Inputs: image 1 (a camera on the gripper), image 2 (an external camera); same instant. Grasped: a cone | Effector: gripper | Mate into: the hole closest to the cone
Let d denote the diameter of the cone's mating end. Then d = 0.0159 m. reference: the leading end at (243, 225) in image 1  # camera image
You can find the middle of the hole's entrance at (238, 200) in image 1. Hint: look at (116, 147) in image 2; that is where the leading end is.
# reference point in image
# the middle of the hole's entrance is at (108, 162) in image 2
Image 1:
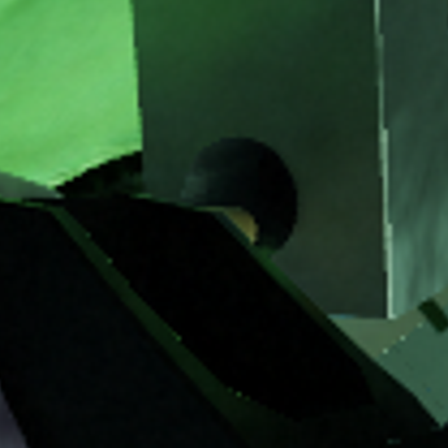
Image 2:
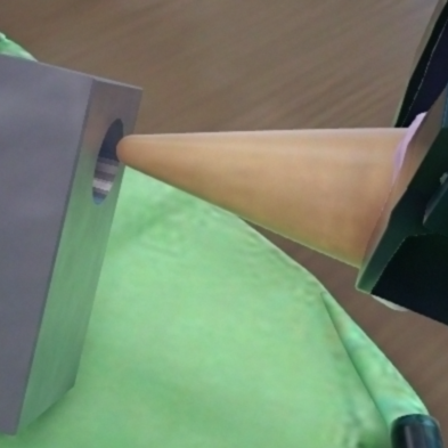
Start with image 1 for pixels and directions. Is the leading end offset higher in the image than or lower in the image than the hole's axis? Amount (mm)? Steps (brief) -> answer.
Leading end at (243, 225), hole at (238, 200)
Gap along the axis ≈ 1.4 mm
Pushed straight in, it lands at (247, 224)
Its miss has a component of 25.2 px down in the image
Scale that way ≈ 7.14 px/mm
Offset = 25.2 / 7.14 = 3.5 mm
So: 3.5 mm lower
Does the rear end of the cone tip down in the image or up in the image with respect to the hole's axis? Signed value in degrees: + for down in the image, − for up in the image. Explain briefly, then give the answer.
Leading end at (243, 225)
10 mm back along its center line: (209, 242)
If it were straight, that would be at (208, 238)
The difference has a component of 4.3 px down in the image
At about 7.56 px/mm, that's 4.3 / 7.56 = 0.6 mm
Its rear end leans asin(0.6 / 10) = 3° that way, so its leading end points up in the image
So: 3
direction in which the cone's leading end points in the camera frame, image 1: [0.51, -0.23, 0.83]
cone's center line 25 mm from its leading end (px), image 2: (236, 172)
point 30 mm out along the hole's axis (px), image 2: (249, 199)
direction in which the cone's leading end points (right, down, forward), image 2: [-0.97, -0.21, 0.13]
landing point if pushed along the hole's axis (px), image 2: (110, 146)
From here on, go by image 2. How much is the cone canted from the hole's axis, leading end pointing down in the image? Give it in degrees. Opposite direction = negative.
3
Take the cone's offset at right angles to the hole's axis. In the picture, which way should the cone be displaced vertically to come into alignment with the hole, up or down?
Down
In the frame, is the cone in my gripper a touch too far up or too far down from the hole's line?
up
